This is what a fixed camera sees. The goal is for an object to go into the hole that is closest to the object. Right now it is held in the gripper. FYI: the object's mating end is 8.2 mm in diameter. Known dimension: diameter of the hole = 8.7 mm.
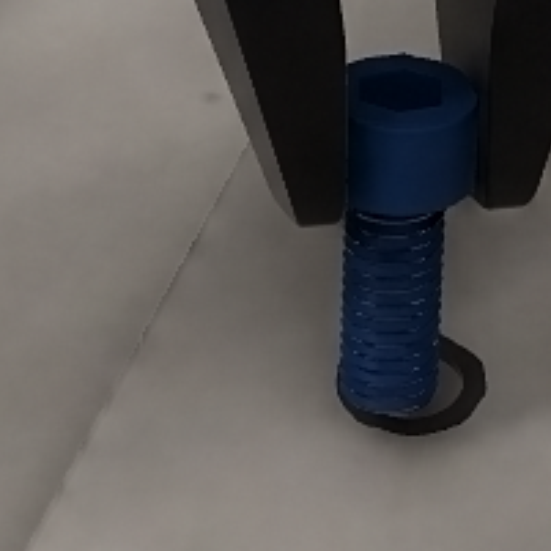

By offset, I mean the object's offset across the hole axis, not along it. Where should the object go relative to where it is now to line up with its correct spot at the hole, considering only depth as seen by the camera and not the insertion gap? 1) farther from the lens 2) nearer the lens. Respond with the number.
1

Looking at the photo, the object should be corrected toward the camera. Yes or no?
No

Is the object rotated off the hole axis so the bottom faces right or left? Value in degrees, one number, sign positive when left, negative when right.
+4

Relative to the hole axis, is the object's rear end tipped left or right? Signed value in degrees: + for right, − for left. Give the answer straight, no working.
+4

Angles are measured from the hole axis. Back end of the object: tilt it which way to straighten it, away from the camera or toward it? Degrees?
Toward the camera, 11°

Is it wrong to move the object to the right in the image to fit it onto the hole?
No

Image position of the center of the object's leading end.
(388, 391)

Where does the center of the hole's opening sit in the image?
(411, 382)

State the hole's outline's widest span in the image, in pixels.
103 px

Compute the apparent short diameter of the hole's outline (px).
71 px

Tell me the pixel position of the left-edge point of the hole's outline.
(359, 383)

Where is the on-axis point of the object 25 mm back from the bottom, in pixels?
(399, 129)

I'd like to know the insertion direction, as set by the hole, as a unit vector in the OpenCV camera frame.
[0.02, 0.75, 0.66]

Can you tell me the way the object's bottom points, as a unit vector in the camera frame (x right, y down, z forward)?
[-0.04, 0.86, 0.50]

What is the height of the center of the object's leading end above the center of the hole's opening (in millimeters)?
4 mm

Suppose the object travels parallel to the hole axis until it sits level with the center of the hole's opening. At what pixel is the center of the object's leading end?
(389, 423)

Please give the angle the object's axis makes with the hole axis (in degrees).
12°
